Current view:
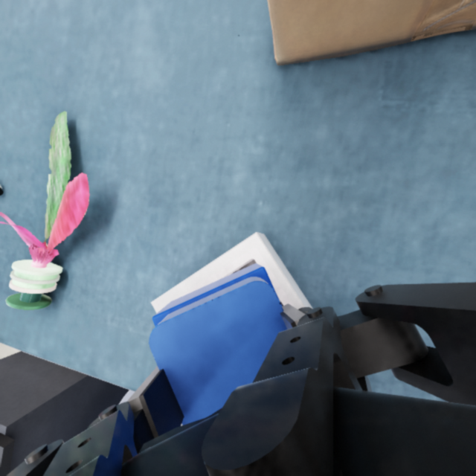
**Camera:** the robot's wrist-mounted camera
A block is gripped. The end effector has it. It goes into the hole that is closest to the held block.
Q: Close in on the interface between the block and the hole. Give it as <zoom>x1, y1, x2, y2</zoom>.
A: <zoom>70, 200, 320, 450</zoom>
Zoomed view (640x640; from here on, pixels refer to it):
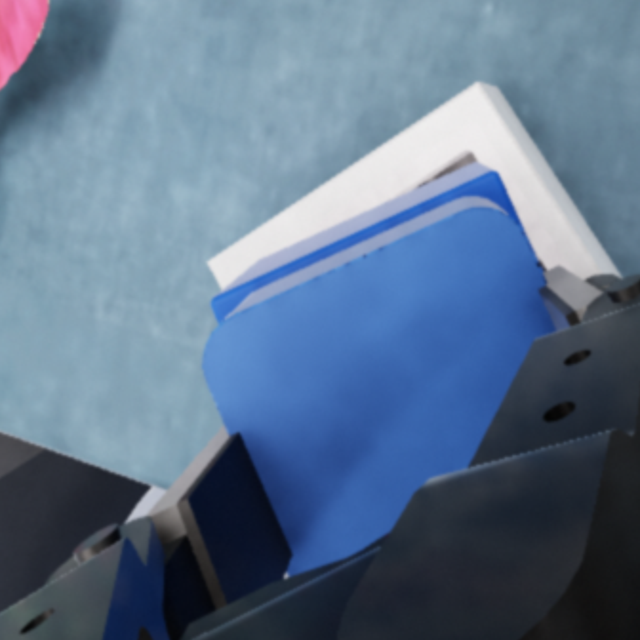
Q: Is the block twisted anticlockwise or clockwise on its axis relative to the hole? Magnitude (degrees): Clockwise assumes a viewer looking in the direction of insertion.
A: 9° clockwise
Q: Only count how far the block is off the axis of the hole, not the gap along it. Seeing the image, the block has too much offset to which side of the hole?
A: The left
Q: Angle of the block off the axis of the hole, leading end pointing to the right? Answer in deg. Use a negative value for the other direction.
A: -15
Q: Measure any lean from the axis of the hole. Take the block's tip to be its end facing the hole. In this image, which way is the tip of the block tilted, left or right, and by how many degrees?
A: Left, 15 degrees
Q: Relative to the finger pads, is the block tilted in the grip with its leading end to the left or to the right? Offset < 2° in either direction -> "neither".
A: neither
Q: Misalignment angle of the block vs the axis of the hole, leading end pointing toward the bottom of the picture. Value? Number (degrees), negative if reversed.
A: +2
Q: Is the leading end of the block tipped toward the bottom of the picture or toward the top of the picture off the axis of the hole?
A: down
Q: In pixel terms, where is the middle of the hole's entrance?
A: (435, 308)
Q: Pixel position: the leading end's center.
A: (417, 324)
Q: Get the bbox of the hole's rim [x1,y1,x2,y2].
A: [287, 147, 603, 467]
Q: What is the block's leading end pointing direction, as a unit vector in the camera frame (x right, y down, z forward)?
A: [-0.02, 0.06, 1.00]
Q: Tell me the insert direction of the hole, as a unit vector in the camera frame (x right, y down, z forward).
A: [0.23, 0.02, 0.97]
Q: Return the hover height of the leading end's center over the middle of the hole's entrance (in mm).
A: 14
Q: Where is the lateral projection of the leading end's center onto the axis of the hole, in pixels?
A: (423, 325)
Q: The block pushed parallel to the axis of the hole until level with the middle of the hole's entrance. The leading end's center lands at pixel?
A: (430, 307)
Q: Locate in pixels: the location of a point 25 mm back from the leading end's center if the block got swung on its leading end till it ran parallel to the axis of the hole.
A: (389, 361)
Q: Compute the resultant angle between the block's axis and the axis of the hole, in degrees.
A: 15
